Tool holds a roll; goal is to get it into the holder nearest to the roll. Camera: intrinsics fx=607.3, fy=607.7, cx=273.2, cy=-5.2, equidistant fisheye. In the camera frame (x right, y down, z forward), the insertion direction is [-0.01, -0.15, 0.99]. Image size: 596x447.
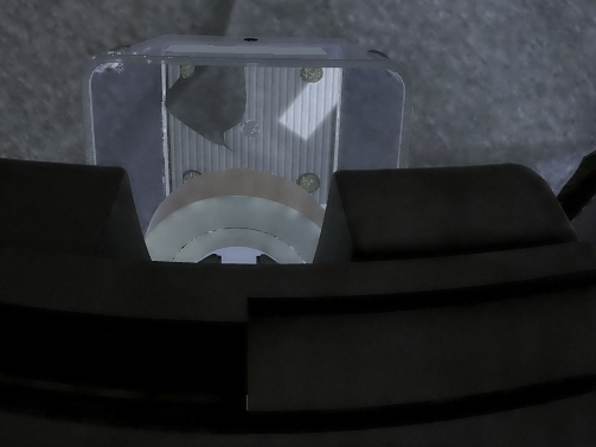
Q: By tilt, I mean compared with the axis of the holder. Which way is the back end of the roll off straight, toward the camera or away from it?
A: Toward the camera, by 3°.
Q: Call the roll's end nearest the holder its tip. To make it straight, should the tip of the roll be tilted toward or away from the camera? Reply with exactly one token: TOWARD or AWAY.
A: TOWARD
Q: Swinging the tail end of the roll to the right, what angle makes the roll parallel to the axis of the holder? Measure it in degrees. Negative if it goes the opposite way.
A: 0
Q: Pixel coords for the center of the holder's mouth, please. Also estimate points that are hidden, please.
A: (244, 211)
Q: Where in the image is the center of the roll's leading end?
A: (241, 254)
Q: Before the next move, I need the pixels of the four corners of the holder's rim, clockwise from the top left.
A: (86, 61), (407, 67), (380, 324), (110, 317)
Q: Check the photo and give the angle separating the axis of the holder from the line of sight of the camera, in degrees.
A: 29°
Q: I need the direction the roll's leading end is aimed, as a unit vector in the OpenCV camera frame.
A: [-0.01, -0.10, 0.99]
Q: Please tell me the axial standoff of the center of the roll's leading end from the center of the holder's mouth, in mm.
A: 24.7 mm
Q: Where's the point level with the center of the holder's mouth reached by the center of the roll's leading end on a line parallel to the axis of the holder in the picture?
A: (244, 212)
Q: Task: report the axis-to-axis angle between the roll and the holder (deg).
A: 3°
